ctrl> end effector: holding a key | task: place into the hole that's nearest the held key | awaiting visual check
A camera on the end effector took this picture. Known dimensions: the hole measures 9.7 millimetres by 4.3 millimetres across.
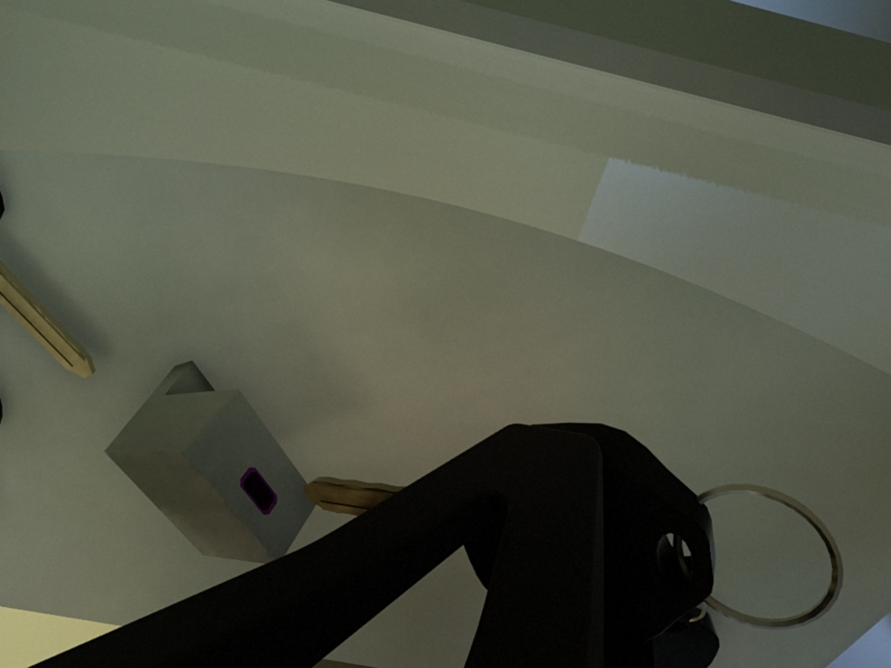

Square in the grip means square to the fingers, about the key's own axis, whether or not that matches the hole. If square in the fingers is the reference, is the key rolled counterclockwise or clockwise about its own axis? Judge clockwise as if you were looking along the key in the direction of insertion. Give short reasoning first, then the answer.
Across its leading end, its midline runs from (304, 482) to (310, 499)
Square in the fingers, that would run from (302, 484) to (312, 498)
So it's rolled about 12° clockwise
Answer: clockwise
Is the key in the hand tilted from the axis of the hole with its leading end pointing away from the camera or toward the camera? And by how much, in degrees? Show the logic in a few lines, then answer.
If it were straight, the key would be seen about 47° from end-on
It's seen about 45° from end-on
Its back end leans 47 - 45 = 2° toward the camera, so its leading end points away from the camera
Answer: away, 2 degrees
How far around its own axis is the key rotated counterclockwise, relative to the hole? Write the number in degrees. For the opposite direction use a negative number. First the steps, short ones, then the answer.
Across its leading end, its midline runs from (304, 482) to (310, 499)
Matched to the hole, that would run from (302, 484) to (312, 498)
So it's rolled about 12° clockwise
Answer: -12
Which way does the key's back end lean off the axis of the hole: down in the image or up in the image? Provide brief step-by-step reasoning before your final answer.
Leading end at (307, 491)
50 mm back along its center line: (526, 523)
If it were straight, that would be at (529, 500)
The difference has a component of 23.2 px down in the image
At about 6.34 px/mm, that's 23.2 / 6.34 = 3.7 mm
Its back end leans asin(3.7 / 50) = 4° that way, so its leading end points up in the image
Answer: down
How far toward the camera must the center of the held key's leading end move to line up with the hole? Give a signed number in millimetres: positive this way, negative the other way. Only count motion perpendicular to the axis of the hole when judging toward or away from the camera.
+0.1
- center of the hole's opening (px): (259, 491)
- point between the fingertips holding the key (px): (584, 513)
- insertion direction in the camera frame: [-0.87, 0.11, 0.48]
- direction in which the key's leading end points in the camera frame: [-0.85, 0.05, 0.52]
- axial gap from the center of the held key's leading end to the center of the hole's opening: 14.4 mm
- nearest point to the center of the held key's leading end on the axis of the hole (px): (306, 493)
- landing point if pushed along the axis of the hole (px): (260, 489)
